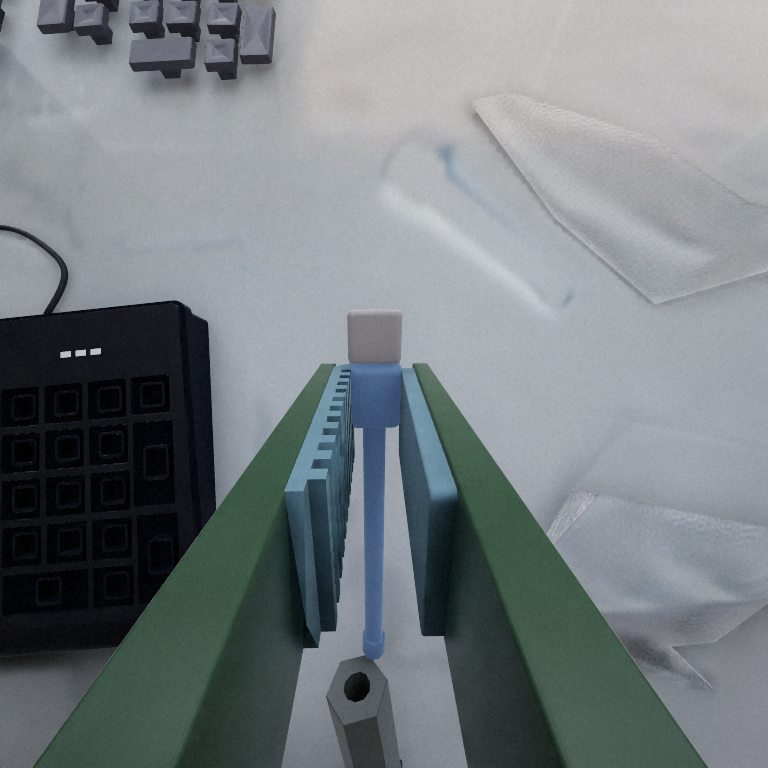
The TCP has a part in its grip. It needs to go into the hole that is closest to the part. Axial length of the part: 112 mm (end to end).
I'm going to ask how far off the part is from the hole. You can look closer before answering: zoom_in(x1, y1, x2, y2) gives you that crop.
zoom_in(280, 570, 450, 740)
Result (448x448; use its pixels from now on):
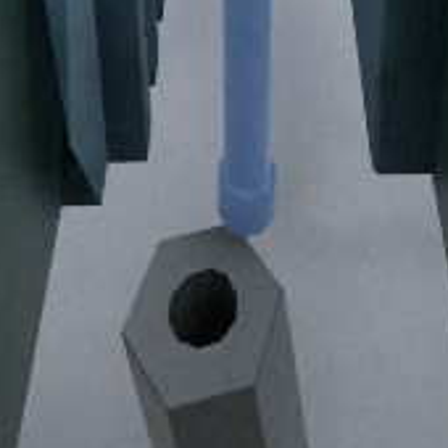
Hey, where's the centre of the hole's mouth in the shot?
[202, 308]
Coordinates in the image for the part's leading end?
[247, 210]
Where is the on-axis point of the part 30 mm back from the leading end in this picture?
[244, 43]
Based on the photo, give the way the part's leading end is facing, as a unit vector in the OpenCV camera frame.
[0.00, 0.93, 0.37]
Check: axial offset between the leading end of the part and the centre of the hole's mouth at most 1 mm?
Yes
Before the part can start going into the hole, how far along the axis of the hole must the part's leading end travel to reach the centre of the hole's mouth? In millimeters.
0.9 mm
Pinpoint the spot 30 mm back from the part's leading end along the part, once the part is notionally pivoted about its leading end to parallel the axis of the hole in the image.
[219, 42]
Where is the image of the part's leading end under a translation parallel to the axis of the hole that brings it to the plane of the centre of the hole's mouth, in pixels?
[248, 215]
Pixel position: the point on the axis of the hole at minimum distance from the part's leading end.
[201, 303]
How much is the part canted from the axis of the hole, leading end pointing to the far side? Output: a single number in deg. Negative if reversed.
2
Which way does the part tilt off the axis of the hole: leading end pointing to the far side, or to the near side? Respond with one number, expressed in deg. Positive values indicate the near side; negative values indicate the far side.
-2
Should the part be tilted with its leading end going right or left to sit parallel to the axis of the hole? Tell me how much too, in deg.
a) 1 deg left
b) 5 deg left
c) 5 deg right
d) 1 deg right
c
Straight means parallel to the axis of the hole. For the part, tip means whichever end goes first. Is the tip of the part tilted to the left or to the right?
The tip is tilted to the left.
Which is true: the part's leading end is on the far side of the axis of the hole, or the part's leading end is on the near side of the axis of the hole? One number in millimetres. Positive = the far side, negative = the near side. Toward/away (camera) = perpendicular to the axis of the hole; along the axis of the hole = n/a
8.0
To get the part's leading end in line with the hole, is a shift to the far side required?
No
